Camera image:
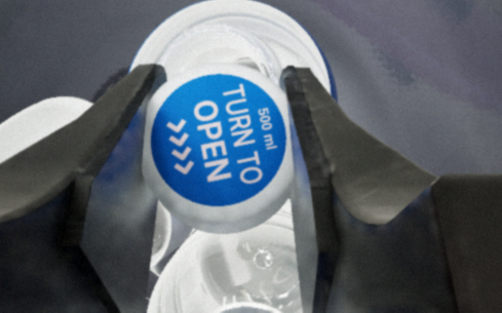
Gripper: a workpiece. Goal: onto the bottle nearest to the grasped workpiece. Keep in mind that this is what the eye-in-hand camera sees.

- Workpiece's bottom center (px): [223, 156]
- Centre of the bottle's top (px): [212, 81]
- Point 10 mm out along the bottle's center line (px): [207, 76]
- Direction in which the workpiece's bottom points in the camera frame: [0.03, 0.27, 0.96]
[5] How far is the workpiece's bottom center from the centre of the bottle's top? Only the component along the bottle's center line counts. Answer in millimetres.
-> Unclear when looking along the axis: probably 0 to 14 mm. A look from the side would help.
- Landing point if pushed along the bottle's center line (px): [226, 156]
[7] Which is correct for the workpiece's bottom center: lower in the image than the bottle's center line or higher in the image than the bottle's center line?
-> Lower
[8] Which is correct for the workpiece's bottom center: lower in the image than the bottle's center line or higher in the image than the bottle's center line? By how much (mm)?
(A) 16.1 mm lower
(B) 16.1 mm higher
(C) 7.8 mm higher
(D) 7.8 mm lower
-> A
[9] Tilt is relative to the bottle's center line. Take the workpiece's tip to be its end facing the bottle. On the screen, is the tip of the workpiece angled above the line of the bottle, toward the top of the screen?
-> No
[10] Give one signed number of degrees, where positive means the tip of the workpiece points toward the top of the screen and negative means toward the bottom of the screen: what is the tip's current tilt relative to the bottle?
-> -12
